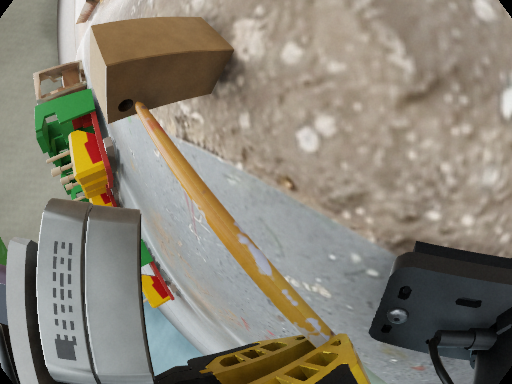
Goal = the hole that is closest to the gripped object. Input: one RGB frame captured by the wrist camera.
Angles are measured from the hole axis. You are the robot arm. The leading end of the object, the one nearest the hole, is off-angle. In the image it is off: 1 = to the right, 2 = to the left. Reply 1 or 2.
2
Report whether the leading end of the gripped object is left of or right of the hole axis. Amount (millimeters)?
5.6 mm right
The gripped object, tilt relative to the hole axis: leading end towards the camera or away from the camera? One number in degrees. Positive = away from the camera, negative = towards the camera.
0
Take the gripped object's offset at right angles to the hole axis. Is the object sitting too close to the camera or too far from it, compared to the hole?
Too close
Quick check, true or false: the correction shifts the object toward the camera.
False
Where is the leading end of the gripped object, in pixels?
(137, 103)
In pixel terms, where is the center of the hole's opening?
(125, 105)
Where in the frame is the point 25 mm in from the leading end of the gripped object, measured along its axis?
(161, 139)
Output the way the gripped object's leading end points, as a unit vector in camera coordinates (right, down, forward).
[-0.62, -0.79, 0.01]
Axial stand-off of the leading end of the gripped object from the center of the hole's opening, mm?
5.7 mm
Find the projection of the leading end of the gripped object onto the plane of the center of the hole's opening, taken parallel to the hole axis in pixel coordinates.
(133, 95)
